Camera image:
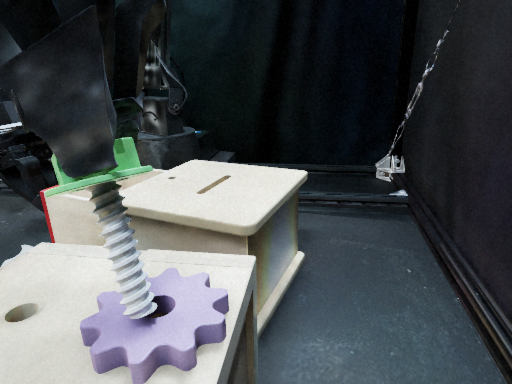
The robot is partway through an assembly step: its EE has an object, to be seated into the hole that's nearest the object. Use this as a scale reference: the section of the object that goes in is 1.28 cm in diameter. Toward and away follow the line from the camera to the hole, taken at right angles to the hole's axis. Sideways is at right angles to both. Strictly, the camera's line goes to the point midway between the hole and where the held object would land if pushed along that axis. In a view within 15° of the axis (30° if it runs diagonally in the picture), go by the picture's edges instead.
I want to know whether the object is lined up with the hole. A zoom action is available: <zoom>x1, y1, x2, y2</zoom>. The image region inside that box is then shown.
<zoom>50, 180, 250, 380</zoom>
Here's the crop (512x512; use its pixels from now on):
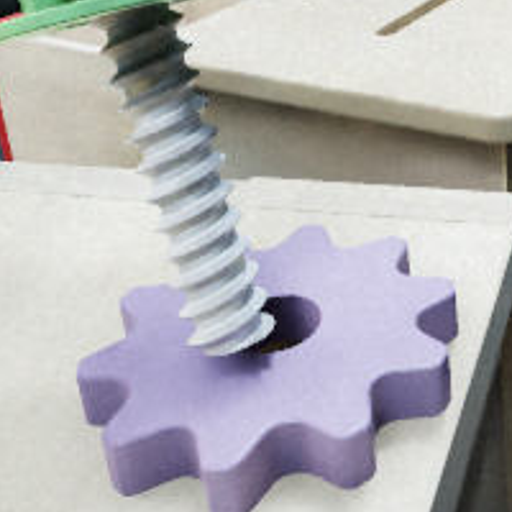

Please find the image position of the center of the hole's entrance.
(275, 322)

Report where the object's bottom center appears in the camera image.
(237, 337)

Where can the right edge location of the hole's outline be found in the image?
(320, 311)

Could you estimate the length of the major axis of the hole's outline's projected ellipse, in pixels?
94

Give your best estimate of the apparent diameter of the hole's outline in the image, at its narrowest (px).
54

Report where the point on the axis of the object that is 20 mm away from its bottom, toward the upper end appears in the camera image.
(195, 200)

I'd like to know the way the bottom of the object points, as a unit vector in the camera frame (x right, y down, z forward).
[0.25, 0.96, 0.09]

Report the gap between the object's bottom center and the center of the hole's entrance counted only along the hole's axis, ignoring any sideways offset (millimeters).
3.7

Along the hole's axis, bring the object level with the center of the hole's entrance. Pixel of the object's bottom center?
(240, 359)

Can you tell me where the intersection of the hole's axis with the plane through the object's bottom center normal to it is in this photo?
(272, 301)

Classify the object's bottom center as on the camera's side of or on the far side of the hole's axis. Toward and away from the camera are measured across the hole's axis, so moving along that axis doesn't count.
camera's side

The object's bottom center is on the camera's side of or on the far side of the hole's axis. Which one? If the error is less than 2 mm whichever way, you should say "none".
camera's side

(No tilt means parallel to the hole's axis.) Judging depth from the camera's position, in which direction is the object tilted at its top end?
Away from the camera's position

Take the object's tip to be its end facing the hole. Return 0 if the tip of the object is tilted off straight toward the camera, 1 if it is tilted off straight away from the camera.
0

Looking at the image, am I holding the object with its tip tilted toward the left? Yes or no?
No
